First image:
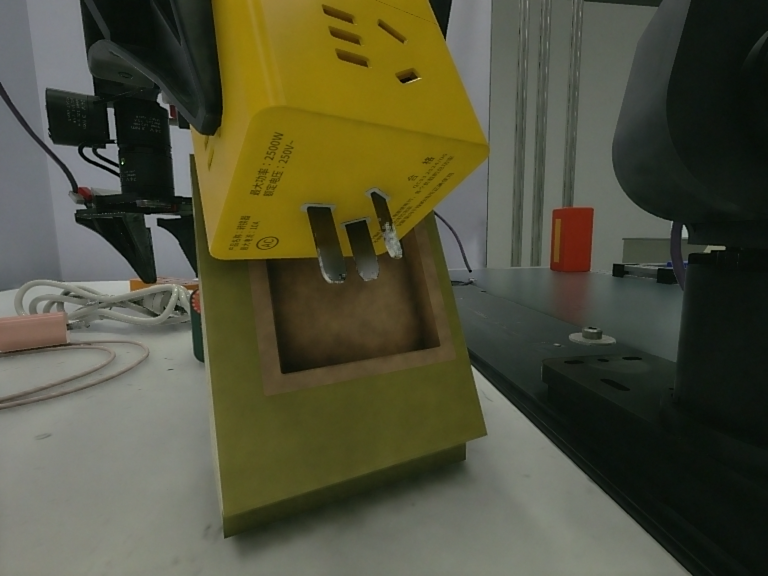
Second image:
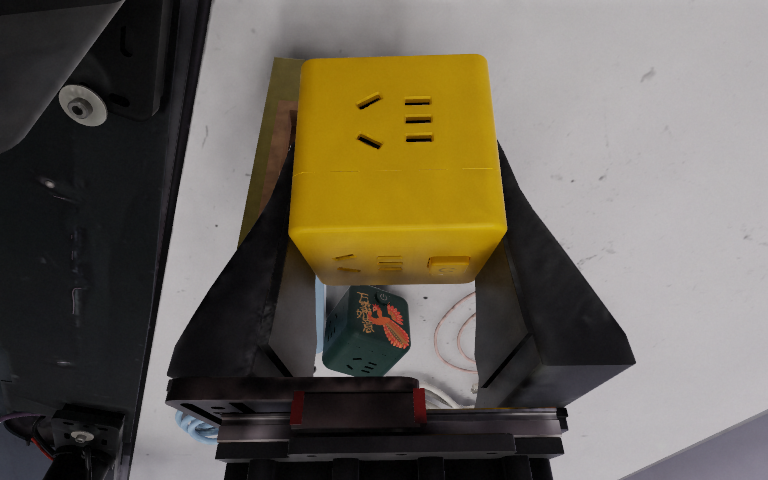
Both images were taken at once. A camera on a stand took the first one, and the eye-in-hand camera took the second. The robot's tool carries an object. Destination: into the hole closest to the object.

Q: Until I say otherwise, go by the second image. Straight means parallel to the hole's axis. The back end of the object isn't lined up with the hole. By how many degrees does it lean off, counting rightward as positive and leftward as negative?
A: -6.8°
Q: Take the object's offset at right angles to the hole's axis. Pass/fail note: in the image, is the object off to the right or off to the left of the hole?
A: Off to the right
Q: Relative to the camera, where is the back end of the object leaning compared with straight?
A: Toward the camera
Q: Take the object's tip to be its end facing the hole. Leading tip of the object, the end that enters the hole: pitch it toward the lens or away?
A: Toward the lens
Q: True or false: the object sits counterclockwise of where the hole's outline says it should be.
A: True.
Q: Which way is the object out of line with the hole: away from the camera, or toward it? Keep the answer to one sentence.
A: It is out of line toward the camera.
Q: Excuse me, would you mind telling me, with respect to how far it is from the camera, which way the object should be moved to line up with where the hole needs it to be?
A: Farther from the camera
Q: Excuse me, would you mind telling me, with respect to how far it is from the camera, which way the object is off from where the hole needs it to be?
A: Too near the camera
